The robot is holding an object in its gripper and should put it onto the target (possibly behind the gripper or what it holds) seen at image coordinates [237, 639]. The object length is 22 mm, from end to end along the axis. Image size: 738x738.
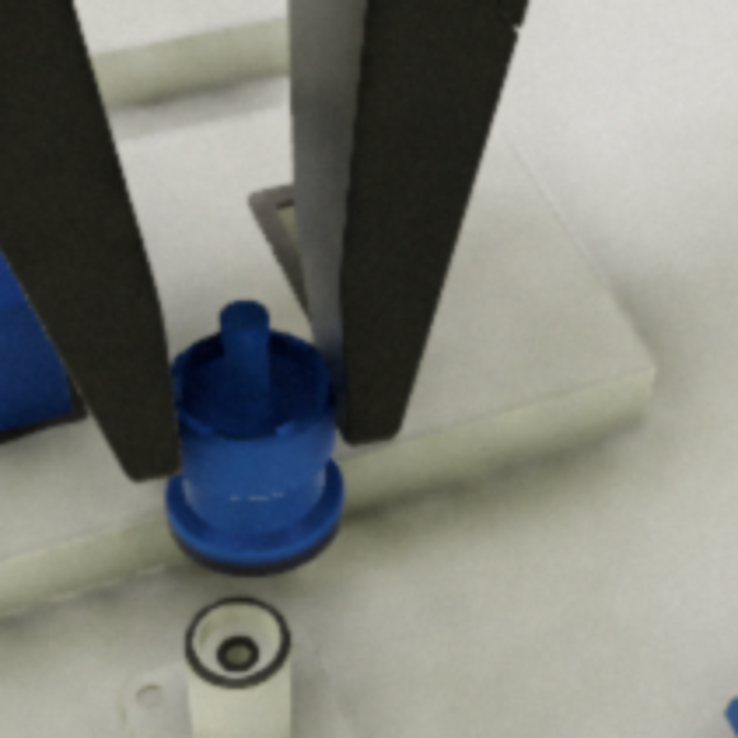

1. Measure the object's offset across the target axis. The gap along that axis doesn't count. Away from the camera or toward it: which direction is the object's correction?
Toward the camera.
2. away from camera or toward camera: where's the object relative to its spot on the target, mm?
away from camera, 11.0 mm
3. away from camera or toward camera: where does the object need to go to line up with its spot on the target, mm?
toward camera, 11.0 mm
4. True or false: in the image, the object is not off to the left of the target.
True
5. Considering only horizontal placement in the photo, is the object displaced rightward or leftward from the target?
It's displaced rightward.
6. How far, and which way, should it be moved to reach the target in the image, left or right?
2.0 mm left
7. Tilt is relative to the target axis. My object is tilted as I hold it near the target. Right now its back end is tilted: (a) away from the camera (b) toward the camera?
a
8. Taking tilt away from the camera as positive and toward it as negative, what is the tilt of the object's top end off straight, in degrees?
+6.2°
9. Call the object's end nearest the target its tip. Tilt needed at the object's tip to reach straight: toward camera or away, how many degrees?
Away, 6.2°
